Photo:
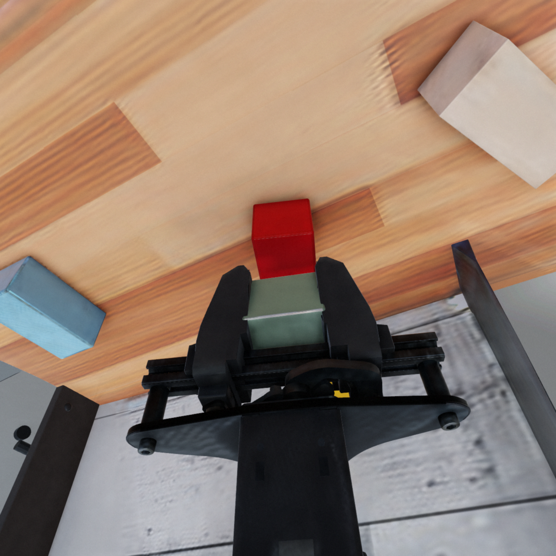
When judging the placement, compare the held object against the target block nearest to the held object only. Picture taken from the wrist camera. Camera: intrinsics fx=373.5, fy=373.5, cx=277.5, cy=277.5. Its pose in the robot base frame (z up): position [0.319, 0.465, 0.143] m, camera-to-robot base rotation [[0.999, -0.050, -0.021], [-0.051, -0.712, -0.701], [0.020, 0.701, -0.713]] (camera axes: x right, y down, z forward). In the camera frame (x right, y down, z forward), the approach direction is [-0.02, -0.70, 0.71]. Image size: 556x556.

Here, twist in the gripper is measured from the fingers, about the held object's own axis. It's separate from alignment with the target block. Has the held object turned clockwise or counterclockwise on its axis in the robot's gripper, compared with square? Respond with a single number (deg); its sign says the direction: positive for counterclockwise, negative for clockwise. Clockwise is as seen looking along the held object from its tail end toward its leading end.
1

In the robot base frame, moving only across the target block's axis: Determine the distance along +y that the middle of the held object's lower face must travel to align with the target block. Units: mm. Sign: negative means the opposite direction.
-2

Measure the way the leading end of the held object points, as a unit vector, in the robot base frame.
[0.01, -0.28, -0.96]

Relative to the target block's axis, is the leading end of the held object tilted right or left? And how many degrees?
0 deg

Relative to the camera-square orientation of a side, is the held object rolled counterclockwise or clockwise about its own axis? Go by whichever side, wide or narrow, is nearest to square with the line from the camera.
counterclockwise

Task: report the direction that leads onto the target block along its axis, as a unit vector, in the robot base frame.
[0.00, 0.00, -1.00]

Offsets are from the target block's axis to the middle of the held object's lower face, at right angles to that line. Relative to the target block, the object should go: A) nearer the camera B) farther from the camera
B

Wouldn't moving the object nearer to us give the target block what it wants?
No

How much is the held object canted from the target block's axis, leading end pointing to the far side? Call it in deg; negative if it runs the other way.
16

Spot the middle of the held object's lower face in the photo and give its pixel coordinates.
(287, 305)

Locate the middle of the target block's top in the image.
(285, 258)

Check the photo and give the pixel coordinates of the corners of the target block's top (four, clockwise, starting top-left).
(250, 238), (314, 231), (317, 276), (260, 282)

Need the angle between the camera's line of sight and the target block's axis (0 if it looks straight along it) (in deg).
42

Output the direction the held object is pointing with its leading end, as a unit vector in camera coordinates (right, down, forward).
[0.00, -0.48, 0.88]

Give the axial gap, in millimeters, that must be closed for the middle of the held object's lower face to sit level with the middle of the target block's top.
33 mm

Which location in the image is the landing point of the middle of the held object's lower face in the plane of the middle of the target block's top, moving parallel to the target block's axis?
(285, 255)

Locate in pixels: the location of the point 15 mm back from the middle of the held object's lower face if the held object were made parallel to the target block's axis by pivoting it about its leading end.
(288, 333)
